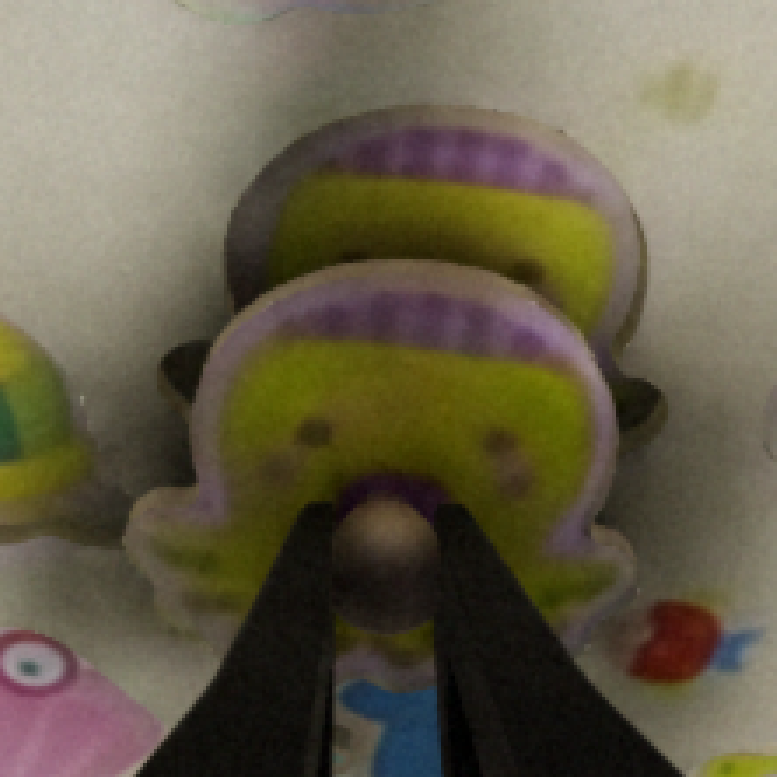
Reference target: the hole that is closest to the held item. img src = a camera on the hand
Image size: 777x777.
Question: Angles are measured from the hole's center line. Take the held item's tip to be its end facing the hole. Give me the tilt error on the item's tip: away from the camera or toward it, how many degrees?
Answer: Away from the camera, 4°

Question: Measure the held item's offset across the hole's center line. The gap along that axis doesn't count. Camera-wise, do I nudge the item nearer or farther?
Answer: nearer

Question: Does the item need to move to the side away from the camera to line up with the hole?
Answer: No

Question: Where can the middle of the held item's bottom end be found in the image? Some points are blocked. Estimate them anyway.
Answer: [389, 496]

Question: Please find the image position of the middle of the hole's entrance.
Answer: [422, 353]

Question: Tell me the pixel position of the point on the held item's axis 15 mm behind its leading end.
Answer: [396, 594]

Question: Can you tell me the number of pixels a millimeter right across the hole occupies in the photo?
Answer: 8.5

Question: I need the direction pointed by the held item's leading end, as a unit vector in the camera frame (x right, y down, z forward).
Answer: [0.02, -0.33, 0.94]

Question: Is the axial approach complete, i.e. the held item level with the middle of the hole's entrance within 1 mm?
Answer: No

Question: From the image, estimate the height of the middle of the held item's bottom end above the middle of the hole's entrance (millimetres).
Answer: 8 mm

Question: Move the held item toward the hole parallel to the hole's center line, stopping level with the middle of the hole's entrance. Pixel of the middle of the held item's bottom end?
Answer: [385, 450]
